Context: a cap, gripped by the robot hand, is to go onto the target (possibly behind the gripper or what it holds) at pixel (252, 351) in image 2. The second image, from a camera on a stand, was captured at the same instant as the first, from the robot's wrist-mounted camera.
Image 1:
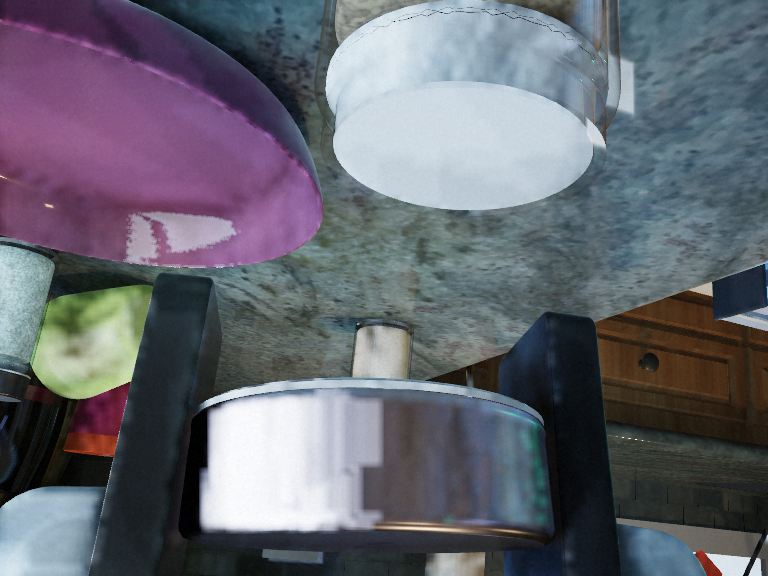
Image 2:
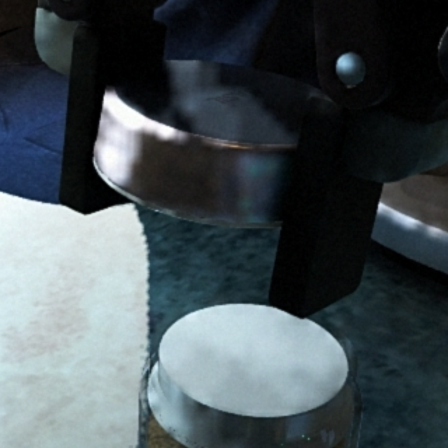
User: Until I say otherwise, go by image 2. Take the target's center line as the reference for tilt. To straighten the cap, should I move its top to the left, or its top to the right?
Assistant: Top to the left
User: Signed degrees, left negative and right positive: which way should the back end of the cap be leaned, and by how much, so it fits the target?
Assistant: -6.7°
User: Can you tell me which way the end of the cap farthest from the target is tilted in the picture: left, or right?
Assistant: Right
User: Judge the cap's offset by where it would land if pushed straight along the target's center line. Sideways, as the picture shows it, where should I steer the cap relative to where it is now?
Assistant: Further right
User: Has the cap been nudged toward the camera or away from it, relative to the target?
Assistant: Away from it
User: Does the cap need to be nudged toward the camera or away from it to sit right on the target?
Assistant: Toward it
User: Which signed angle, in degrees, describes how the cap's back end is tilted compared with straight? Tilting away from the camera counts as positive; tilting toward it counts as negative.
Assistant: +3.5°
